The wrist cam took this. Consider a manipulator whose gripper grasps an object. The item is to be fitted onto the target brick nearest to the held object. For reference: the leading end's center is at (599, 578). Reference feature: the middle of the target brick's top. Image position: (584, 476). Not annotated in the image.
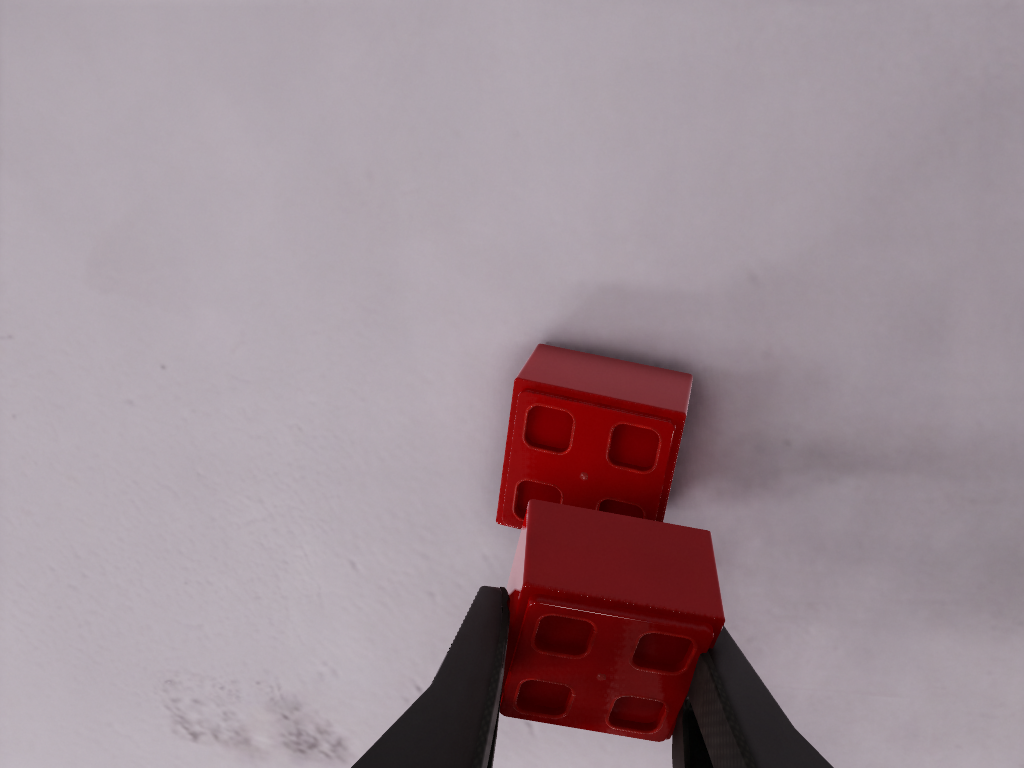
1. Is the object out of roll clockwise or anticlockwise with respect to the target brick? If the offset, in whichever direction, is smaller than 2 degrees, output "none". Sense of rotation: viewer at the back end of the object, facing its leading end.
Clockwise

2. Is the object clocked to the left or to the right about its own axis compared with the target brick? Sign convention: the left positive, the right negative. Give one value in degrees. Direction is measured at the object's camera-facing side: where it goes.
-5

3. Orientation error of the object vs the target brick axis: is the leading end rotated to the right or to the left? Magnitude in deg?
Left, 12 degrees

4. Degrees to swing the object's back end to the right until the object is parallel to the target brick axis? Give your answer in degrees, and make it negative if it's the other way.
-12

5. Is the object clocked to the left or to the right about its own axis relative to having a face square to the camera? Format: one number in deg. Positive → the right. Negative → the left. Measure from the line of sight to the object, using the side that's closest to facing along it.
14

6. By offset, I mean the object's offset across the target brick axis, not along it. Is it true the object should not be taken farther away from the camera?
Yes

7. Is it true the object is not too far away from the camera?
No

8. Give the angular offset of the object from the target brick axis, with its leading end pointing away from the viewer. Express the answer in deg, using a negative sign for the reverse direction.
-10

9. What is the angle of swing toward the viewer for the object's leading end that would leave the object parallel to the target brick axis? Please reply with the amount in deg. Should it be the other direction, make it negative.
-10

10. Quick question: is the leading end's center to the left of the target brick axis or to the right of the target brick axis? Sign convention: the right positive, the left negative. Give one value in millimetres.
8.1
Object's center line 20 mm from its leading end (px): (601, 672)

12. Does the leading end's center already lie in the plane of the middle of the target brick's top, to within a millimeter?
No
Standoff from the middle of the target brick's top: 10.6 mm
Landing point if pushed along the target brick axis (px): (608, 546)
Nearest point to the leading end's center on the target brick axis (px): (573, 505)
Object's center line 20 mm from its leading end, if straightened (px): (579, 649)
